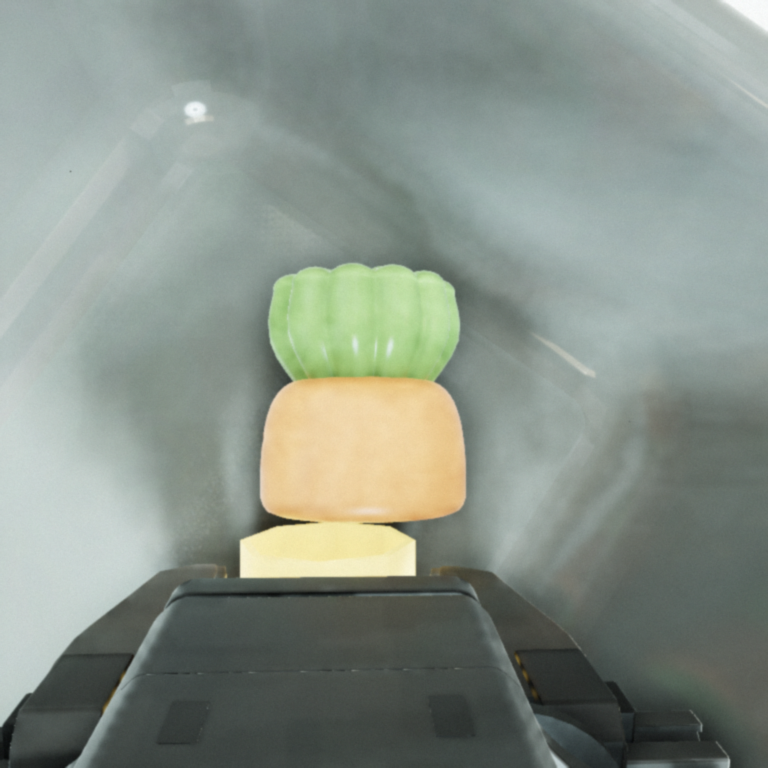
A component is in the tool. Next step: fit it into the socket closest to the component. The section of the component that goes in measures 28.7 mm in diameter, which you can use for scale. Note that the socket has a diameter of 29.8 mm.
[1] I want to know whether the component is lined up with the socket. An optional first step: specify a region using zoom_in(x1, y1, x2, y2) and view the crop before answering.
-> zoom_in(120, 250, 580, 710)
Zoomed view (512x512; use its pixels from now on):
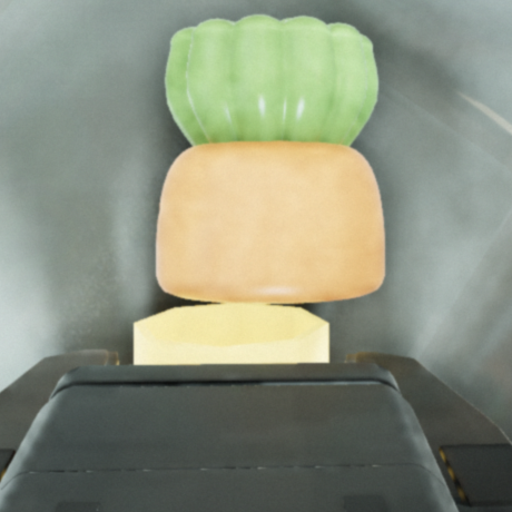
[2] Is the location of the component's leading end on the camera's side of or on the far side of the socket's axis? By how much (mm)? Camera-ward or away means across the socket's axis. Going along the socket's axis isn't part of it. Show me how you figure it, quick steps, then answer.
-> Leading end at (230, 322), socket at (271, 290)
Gap along the axis ≈ 4.8 mm
Pushed straight in, it lands at (230, 291)
Its miss has a component of 0.2 px towards the camera
Scale that way ≈ 0.7 px/mm
Offset = 0.2 / 0.7 = 0.3 mm
Final answer: Camera's side, 0.3 mm
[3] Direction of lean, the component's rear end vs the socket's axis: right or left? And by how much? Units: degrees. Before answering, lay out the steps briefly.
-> Leading end at (230, 322)
10 mm back along its center line: (231, 385)
If it were straight, that would be at (230, 386)
The difference has a component of 0.7 px right
At about 6.35 px/mm, that's 0.7 / 6.35 = 0.1 mm
Its rear end leans asin(0.1 / 10) = 1° that way, so its leading end points left
Final answer: Right, 1°
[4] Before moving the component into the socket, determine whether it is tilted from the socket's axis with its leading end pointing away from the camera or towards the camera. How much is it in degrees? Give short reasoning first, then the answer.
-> Leading end at (230, 322)
10 mm back along its center line: (231, 385)
If it were straight, that would be at (230, 386)
The difference has a component of 1.3 px away from the camera
At about 1.51 px/mm, that's 1.3 / 1.51 = 0.9 mm
Its rear end leans asin(0.9 / 10) = 5° that way, so its leading end points towards the camera
Final answer: Towards, 5°
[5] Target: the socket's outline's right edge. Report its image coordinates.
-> (365, 289)
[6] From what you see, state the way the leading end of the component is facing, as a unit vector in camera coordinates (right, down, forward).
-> [-0.01, -1.00, -0.01]
